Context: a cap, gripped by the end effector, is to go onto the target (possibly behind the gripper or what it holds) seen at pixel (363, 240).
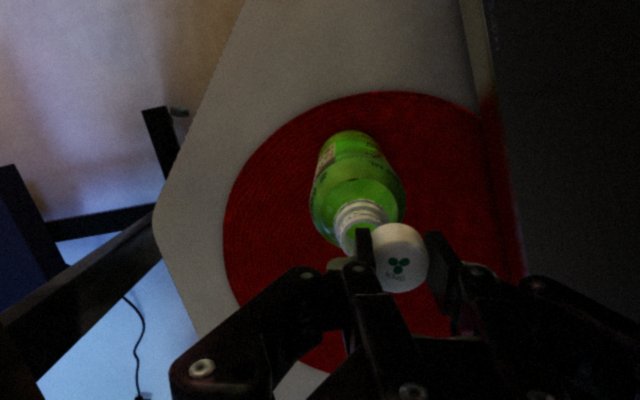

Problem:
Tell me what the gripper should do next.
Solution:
Tilt the cap's rear end 2° right and 6° to the near side, pivoting on its leading end. Shift the cap 13.7 mm left and 4.0 mm to the near side. Then guide it straight on.
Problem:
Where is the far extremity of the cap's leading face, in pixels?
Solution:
(399, 271)
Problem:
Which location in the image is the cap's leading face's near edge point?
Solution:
(386, 222)
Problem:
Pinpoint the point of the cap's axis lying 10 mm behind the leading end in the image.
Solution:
(396, 259)
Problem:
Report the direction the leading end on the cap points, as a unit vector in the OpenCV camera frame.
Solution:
[0.06, -0.42, 0.91]
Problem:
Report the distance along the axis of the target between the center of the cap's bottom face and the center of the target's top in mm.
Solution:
8.1 mm
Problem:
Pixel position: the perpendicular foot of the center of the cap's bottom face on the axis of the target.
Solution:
(364, 247)
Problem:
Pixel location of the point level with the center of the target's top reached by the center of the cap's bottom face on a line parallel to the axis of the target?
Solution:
(390, 241)
